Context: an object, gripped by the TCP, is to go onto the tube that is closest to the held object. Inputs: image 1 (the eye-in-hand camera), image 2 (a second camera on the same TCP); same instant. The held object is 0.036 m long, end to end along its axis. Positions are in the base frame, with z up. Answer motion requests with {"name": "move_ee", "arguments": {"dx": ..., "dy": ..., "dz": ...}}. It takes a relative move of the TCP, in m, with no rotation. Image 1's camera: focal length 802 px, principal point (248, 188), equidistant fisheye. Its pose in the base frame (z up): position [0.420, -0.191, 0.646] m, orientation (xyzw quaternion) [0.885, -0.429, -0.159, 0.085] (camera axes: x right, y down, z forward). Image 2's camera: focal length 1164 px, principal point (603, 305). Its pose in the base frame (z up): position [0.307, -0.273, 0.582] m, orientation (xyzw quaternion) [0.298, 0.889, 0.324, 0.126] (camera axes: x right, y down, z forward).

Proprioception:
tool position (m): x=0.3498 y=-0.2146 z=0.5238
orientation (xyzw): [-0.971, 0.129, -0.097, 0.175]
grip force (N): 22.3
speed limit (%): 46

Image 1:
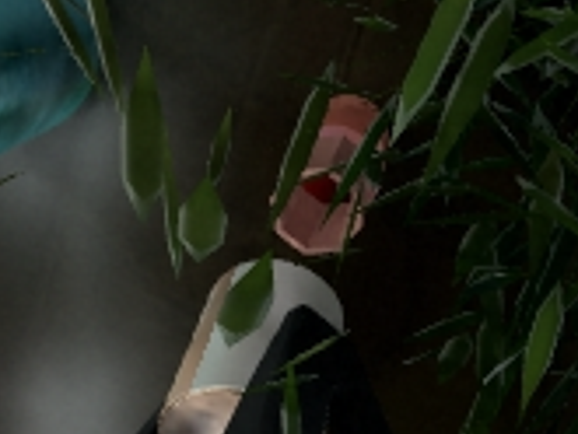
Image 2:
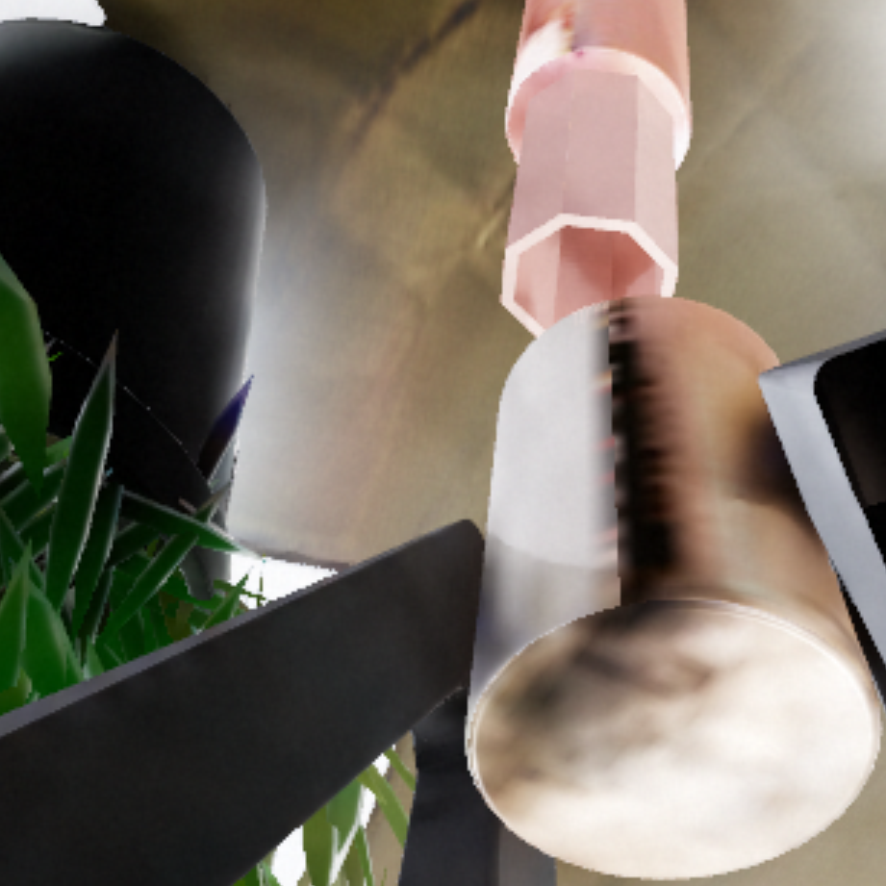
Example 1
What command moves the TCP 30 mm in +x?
{"name": "move_ee", "arguments": {"dx": 0.0300, "dy": 0.0000, "dz": 0.0000}}
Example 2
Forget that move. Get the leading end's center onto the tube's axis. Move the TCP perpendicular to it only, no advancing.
{"name": "move_ee", "arguments": {"dx": 0.0109, "dy": 0.0038, "dz": 0.0000}}
